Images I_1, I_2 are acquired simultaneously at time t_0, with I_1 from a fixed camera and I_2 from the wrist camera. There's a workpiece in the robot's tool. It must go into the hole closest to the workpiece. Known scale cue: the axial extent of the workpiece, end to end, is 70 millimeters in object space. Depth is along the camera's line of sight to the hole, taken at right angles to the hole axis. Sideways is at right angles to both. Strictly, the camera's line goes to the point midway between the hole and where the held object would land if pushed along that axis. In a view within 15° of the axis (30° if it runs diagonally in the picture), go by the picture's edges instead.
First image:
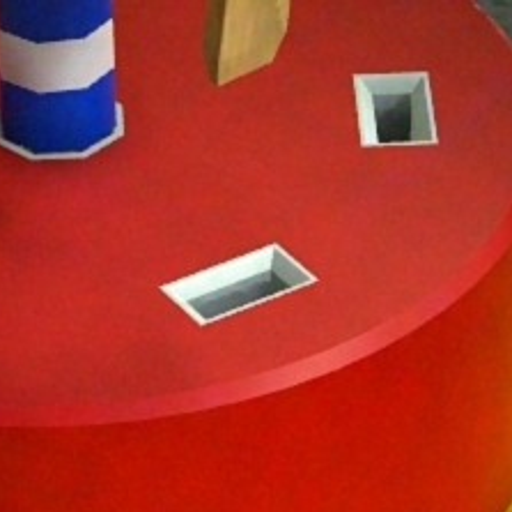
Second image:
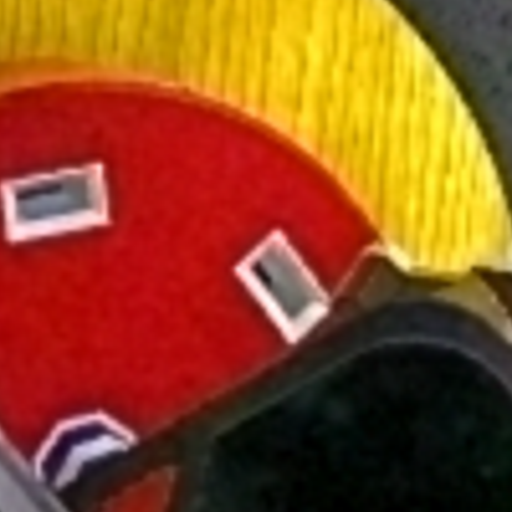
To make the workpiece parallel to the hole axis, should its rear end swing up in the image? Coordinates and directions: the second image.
No
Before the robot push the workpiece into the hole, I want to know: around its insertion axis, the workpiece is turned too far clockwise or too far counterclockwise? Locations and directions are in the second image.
Too far counterclockwise
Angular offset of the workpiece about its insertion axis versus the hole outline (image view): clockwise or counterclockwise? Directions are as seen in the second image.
counterclockwise
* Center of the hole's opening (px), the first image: (238, 283)
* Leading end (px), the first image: (240, 72)
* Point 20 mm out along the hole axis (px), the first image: (235, 116)
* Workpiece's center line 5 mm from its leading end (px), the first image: (245, 30)
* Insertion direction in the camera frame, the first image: [0.04, 0.80, 0.60]
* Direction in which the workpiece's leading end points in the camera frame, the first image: [-0.07, 0.76, 0.64]
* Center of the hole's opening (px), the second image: (284, 287)
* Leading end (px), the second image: (347, 321)
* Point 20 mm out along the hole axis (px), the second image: (337, 317)
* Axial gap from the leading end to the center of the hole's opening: 0.0248 m
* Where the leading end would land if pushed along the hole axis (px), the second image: (281, 284)
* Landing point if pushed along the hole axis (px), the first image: (244, 281)
